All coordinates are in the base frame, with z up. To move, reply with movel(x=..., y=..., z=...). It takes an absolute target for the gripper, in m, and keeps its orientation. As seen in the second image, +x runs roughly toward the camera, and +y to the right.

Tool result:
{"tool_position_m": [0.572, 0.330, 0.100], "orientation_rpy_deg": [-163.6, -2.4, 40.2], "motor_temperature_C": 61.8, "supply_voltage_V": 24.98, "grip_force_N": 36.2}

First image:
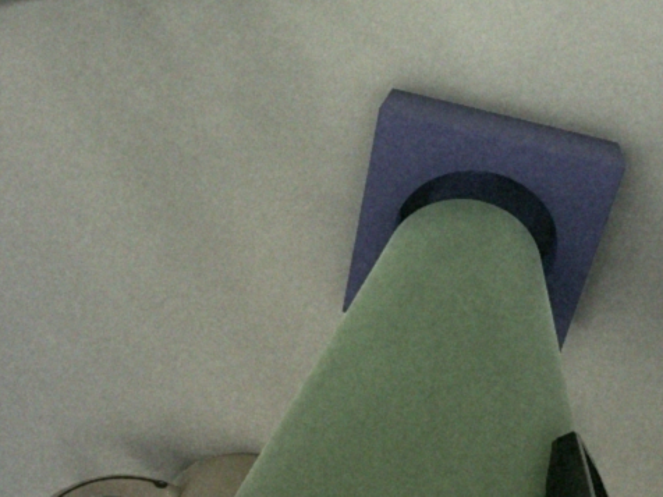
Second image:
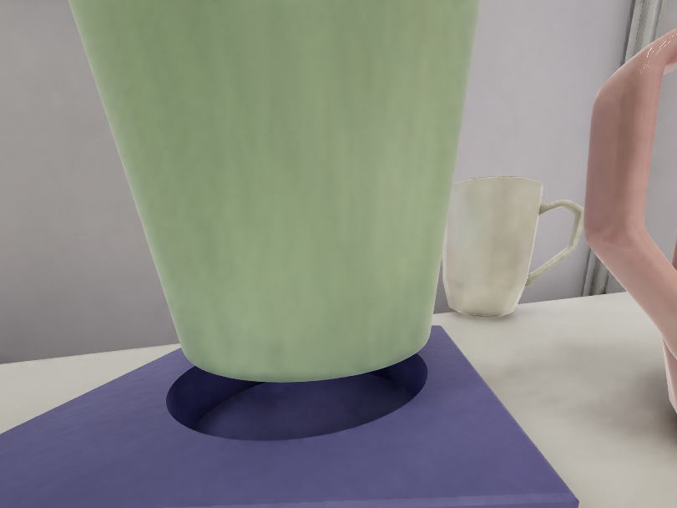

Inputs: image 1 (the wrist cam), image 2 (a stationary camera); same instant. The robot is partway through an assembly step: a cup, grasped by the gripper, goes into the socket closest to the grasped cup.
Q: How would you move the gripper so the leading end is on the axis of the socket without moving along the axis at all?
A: movel(x=0.569, y=0.327, z=0.100)

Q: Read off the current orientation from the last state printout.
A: [-163.6, -2.4, 40.2]
